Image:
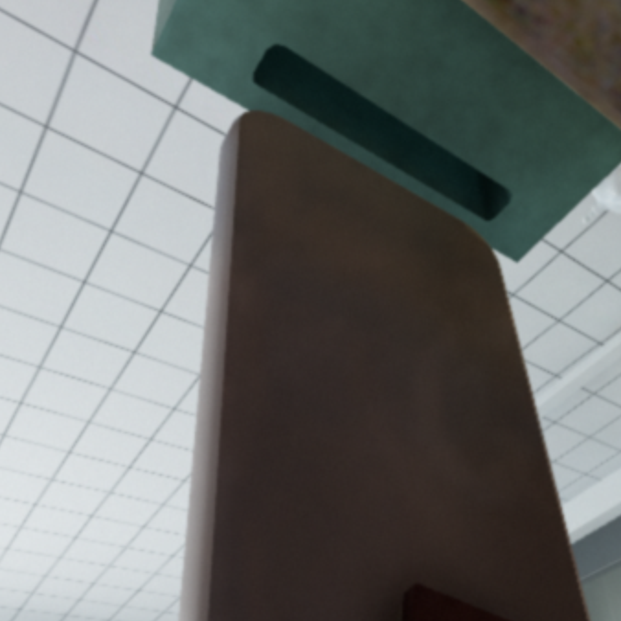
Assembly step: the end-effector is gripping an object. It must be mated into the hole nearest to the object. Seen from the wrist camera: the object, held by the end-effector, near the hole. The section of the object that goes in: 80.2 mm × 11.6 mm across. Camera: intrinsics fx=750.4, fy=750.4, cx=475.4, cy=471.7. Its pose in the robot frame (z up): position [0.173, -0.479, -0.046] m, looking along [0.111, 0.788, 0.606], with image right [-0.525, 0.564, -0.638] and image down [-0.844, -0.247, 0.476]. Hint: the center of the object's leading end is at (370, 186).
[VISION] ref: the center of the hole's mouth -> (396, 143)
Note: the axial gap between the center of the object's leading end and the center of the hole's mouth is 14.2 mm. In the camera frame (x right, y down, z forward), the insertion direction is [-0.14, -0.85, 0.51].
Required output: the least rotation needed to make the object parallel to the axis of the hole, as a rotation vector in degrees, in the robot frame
[-2, 3, -2]
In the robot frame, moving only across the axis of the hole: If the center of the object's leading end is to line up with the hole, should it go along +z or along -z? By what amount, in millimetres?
7.4 mm -z
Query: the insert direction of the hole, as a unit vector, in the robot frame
[0.85, 0.53, 0.00]
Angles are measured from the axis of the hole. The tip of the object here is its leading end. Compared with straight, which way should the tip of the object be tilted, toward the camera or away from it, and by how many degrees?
Toward the camera, 4°
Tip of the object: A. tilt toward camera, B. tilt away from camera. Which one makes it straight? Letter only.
A
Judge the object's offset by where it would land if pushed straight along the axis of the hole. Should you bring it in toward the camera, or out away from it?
In toward the camera
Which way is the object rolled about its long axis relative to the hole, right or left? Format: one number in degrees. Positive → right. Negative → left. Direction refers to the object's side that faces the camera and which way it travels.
-1
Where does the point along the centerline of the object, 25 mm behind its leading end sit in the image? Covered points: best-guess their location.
(377, 245)
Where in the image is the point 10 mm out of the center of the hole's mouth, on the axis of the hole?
(399, 166)
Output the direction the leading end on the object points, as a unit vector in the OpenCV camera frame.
[-0.15, -0.81, 0.57]
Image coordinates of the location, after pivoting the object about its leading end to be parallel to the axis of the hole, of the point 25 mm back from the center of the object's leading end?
(377, 250)
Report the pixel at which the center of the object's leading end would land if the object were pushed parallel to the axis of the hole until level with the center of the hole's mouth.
(366, 153)
